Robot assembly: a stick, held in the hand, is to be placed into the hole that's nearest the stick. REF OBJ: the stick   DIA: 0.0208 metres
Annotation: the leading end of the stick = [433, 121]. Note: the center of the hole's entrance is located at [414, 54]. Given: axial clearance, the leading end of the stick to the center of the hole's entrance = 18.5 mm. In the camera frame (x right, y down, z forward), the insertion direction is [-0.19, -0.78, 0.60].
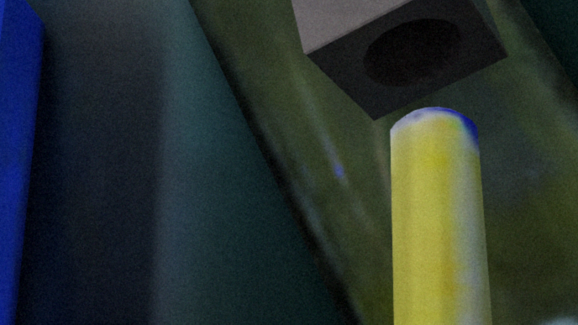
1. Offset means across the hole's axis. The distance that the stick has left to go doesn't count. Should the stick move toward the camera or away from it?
toward
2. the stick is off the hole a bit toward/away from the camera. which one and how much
away, 4 mm
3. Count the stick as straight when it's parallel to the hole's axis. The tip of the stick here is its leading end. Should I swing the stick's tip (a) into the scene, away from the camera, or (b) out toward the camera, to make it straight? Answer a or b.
a
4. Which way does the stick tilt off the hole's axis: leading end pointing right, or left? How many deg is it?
14° right
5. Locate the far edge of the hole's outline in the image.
[424, 83]
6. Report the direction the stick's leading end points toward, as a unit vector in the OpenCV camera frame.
[0.02, -0.86, 0.51]
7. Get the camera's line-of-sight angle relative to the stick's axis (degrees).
62
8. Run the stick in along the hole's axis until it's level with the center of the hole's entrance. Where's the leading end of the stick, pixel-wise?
[413, 63]
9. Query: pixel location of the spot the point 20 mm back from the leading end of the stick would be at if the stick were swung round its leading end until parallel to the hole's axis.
[456, 191]
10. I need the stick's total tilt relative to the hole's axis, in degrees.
14
